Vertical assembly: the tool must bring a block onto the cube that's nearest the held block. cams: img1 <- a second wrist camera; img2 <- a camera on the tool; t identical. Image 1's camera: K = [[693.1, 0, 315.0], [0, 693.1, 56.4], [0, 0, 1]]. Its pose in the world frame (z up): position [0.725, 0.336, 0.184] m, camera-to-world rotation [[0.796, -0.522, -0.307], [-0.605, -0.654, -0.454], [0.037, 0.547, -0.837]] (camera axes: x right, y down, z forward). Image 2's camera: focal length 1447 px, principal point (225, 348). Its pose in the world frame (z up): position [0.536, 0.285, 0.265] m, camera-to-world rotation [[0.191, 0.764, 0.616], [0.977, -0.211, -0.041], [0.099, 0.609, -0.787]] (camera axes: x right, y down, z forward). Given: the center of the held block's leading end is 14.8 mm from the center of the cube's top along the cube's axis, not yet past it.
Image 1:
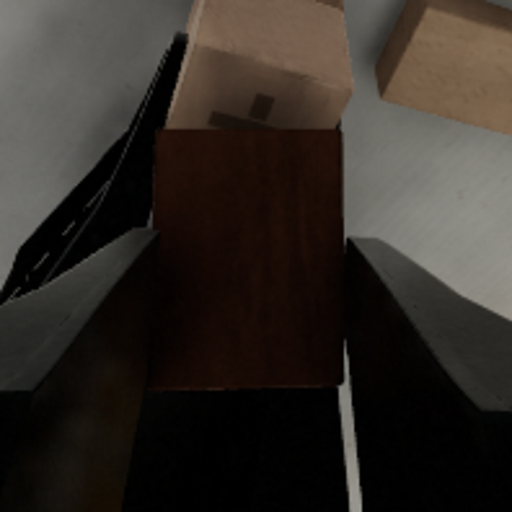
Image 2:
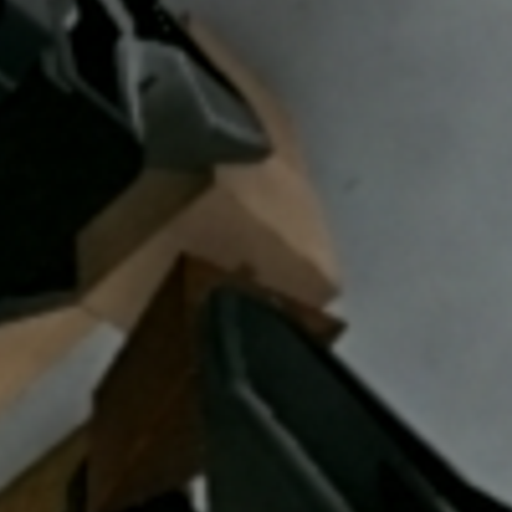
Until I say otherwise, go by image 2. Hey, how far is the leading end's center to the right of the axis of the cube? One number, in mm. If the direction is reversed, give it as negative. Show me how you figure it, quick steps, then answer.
Leading end at (217, 356), cube at (213, 298)
Gap along the axis ≈ 14.8 mm
Pushed straight on, it lands at (208, 298)
Its miss has a component of 4.7 px to the left
Scale that way ≈ 6.41 px/mm
Offset = 4.7 / 6.41 = 0.7 mm
Final answer: -0.7

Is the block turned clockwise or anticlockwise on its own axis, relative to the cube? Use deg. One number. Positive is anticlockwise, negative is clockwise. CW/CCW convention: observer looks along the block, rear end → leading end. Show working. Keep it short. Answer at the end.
Across its leading end, its midline runs from (133, 322) to (297, 389)
Matched to the cube, that would run from (151, 302) to (279, 407)
So it's rolled about 18° anticlockwise
Final answer: 18
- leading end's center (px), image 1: (250, 187)
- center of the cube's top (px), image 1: (252, 129)
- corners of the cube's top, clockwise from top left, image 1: (194, 42), (357, 89), (300, 202), (153, 166)
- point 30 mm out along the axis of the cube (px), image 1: (244, 255)
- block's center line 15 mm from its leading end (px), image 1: (248, 260)
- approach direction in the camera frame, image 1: [-0.04, -0.55, 0.84]
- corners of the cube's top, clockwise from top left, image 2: (76, 303), (217, 180), (347, 294), (209, 403)
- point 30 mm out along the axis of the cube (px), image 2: (233, 423)
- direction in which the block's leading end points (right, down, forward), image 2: [-0.05, -0.61, 0.79]
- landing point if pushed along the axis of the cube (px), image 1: (253, 132)
